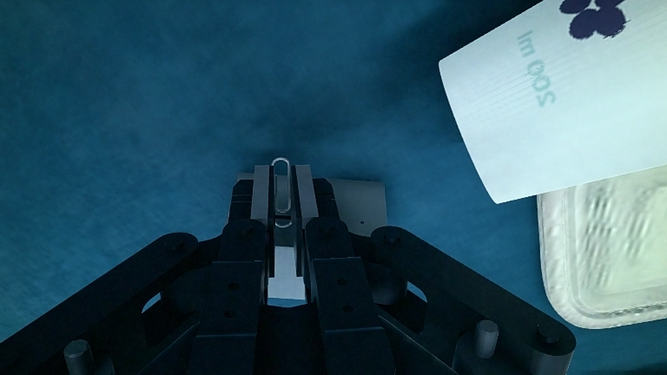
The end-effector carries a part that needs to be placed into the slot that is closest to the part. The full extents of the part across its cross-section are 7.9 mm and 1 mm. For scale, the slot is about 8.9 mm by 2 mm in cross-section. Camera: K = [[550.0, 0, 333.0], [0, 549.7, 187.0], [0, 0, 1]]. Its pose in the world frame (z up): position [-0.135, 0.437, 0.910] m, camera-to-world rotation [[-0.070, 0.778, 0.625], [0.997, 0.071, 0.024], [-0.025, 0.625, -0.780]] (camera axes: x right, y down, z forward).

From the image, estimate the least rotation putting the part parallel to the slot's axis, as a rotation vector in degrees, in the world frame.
[0, 12, -3]
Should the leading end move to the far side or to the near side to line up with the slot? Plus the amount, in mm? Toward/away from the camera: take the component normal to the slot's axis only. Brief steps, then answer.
Leading end at (283, 227), slot at (283, 217)
Gap along the axis ≈ 2.1 mm
Pushed straight in, it lands at (283, 231)
Its miss has a component of 14.2 px to the near side
Scale that way ≈ 1.78 px/mm
Offset = 14.2 / 1.78 = 8.0 mm
Answer: 8.0 mm to the far side
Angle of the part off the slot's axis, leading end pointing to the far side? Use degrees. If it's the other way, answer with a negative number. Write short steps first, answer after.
If it were straight, the part would be seen about 47° from end-on
It's seen about 59° from end-on
Its rear end leans 59 - 47 = 12° to the far side, so its leading end points to the near side
Answer: -12
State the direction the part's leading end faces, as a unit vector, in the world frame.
[0.98, 0.05, 0.20]
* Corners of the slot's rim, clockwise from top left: (272, 214), (294, 216), (294, 219), (271, 218)
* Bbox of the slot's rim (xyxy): [271, 214, 294, 219]
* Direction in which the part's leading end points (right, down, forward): [-0.03, 0.89, 0.46]
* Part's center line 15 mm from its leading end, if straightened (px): (283, 196)
